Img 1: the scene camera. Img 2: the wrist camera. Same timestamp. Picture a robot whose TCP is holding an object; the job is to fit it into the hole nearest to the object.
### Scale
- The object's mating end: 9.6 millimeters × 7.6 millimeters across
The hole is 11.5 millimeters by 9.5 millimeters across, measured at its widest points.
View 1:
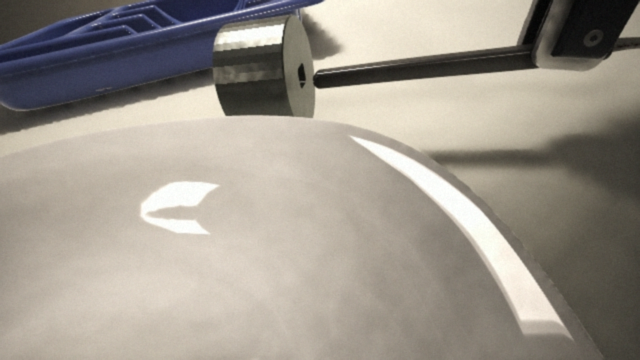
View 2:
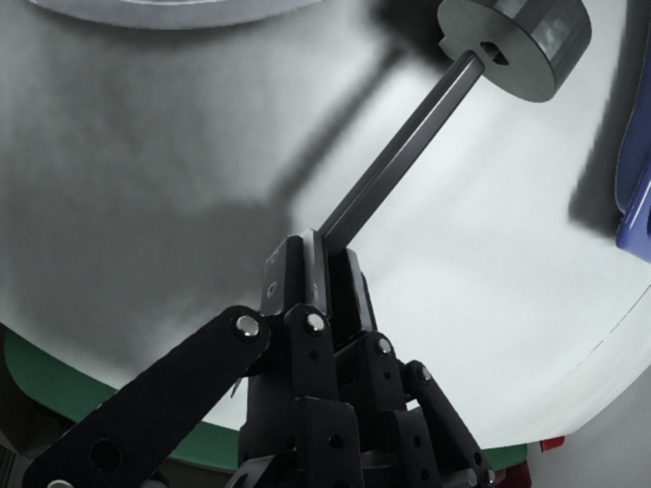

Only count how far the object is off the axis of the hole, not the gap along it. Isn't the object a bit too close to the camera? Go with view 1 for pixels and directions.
Yes
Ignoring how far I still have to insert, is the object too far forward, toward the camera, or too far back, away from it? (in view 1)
It's too far forward.
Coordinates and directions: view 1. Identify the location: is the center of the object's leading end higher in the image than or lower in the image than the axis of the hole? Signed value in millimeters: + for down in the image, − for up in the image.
2.2
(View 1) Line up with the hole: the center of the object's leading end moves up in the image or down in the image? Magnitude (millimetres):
Up, 2.2 mm
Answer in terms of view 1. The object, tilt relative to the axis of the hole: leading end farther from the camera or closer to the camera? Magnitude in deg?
Closer, 1°
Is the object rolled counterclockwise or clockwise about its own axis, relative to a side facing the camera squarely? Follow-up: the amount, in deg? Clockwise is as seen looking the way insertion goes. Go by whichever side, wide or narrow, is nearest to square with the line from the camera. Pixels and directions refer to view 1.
Counterclockwise, 14°
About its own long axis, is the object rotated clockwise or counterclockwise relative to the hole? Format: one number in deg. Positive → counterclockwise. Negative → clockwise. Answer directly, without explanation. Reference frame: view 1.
-6
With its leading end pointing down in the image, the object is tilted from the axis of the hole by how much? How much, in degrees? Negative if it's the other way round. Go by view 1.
0
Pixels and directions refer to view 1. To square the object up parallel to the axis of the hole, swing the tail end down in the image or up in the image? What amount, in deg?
0°
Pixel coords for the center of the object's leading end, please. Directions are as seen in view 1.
(313, 79)
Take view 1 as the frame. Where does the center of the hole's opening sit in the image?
(302, 75)
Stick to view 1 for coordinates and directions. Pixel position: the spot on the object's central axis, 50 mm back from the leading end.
(429, 68)
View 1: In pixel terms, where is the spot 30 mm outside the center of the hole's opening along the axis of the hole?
(366, 69)
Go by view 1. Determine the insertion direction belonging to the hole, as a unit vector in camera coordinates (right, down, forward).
[-0.97, 0.01, 0.23]
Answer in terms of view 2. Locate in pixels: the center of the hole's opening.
(494, 53)
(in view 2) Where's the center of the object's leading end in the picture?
(477, 56)
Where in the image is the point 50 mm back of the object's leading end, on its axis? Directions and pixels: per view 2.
(393, 161)
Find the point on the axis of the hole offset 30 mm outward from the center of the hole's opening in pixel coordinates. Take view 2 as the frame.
(447, 111)
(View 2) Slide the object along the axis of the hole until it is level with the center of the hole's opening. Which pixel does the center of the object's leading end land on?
(486, 45)
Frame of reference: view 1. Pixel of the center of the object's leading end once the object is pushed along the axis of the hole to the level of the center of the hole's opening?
(300, 81)
